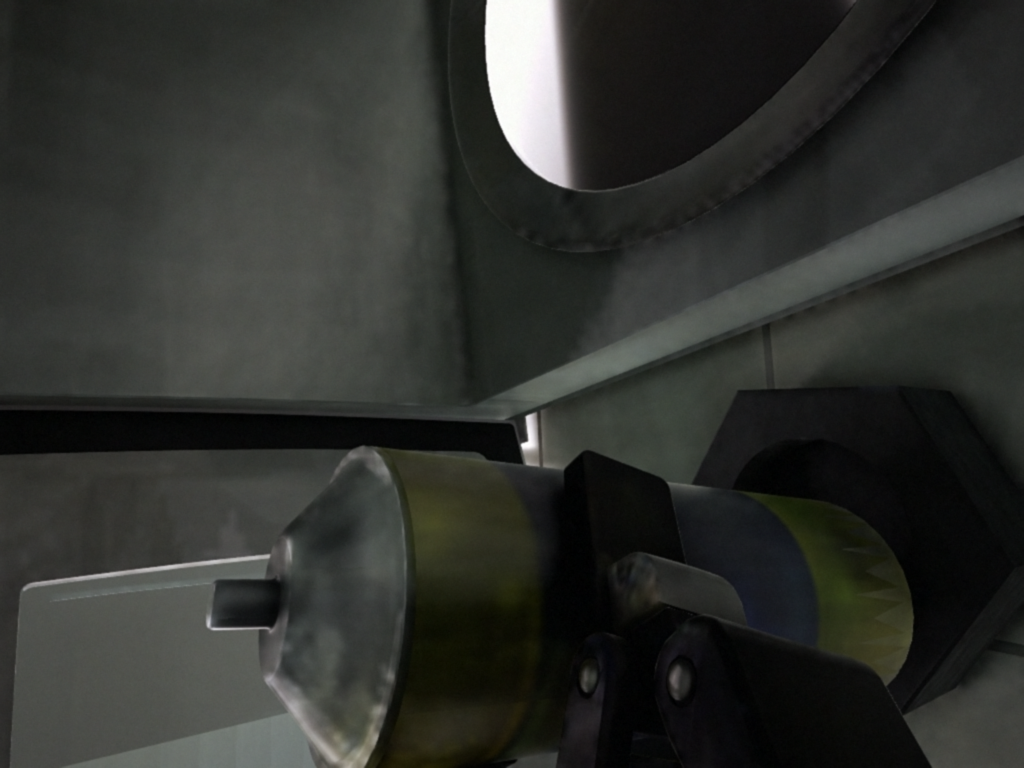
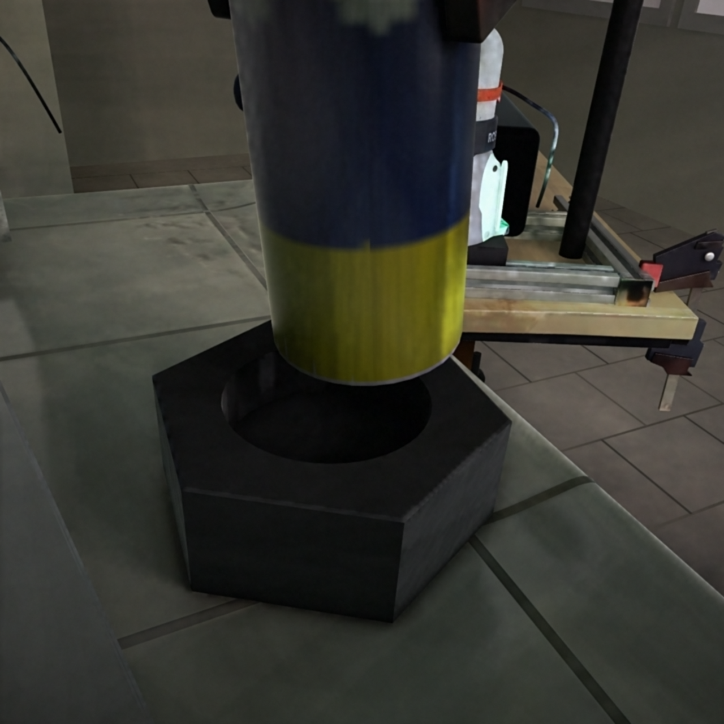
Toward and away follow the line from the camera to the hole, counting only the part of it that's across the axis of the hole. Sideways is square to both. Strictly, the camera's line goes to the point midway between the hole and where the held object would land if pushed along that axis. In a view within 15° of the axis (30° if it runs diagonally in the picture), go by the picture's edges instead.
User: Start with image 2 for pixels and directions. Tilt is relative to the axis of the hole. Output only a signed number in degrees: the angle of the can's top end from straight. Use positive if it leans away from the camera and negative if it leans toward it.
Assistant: -5.4
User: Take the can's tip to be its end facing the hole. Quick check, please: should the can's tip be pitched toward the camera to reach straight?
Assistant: Yes
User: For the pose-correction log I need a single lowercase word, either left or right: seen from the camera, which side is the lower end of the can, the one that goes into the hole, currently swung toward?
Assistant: right
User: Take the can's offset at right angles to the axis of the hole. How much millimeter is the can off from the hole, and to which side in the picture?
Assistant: 11.0 mm to the right
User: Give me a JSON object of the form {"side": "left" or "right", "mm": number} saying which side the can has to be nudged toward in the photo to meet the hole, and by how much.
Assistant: {"side": "left", "mm": 11.0}
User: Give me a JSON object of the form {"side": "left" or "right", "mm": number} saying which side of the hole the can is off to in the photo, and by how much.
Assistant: {"side": "right", "mm": 11.0}
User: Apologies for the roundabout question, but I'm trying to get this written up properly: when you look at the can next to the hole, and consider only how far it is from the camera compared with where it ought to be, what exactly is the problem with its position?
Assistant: It's too far from the camera
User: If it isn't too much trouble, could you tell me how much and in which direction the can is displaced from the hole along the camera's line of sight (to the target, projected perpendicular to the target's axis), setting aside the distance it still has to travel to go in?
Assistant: 15.2 mm away from the camera
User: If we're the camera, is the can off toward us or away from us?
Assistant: away from us
